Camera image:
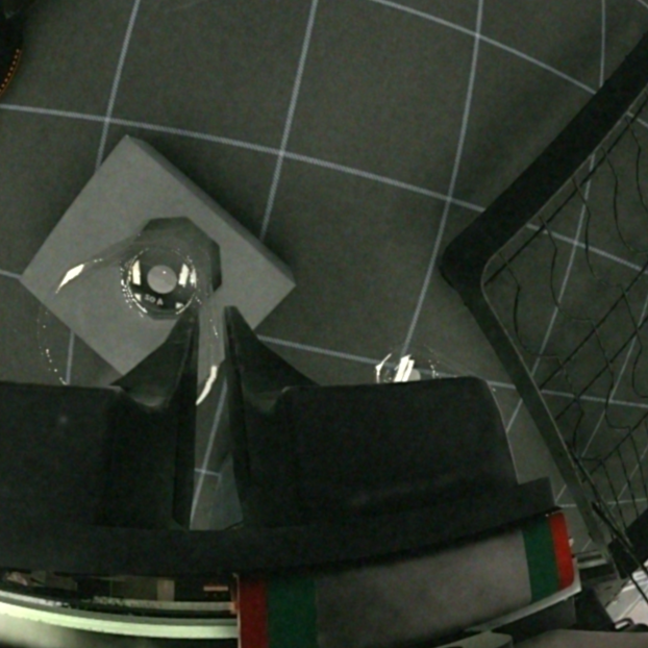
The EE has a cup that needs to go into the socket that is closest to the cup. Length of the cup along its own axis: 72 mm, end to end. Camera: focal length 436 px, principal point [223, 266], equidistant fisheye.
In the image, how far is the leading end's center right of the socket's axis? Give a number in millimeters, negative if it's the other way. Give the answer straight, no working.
-0.8
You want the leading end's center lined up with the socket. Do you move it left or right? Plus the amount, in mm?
Right, 0.8 mm
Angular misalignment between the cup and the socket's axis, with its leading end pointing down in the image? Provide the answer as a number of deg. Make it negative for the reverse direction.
-8
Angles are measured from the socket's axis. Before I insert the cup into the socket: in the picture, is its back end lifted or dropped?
Dropped
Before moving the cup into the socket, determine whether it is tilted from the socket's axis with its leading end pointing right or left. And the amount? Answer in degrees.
Left, 1°
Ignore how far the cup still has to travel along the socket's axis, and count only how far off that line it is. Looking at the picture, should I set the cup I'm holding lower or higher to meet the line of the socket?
higher
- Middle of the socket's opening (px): [169, 269]
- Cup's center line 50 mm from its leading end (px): [139, 320]
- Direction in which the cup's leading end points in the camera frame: [0.07, -0.33, 0.94]
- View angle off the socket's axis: 16°
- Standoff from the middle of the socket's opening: 5.9 mm
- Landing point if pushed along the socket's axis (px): [167, 272]
